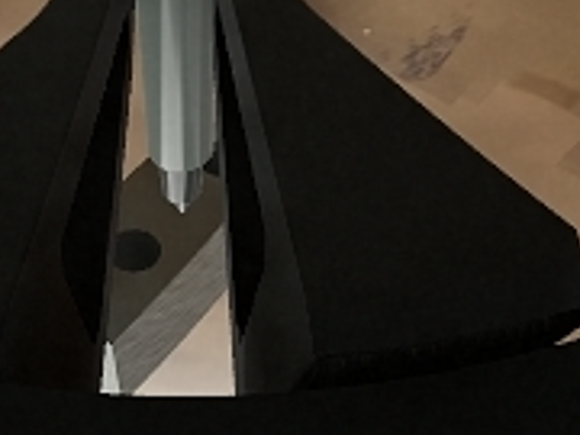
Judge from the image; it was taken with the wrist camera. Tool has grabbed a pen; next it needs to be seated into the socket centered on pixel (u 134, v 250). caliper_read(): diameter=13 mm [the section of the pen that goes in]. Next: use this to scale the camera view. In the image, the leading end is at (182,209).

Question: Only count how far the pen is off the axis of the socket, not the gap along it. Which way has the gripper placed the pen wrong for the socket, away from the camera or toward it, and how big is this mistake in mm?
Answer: Toward the camera, 14.5 mm.
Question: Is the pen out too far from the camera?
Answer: No
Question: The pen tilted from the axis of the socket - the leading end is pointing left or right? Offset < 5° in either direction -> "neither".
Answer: neither
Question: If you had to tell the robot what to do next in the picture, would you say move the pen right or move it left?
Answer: I'd say move it left.
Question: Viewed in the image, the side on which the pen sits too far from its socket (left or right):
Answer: Right
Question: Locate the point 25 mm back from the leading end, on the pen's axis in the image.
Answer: (180,144)
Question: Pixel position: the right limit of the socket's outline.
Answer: (161,249)
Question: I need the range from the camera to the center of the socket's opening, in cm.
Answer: 22.0 cm
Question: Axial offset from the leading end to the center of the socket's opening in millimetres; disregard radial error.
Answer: 43.9 mm
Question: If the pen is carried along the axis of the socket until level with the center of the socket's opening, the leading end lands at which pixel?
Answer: (181,292)
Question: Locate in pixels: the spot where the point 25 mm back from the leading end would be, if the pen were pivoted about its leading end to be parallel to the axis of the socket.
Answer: (182,143)
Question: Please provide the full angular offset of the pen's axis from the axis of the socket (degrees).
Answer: 1
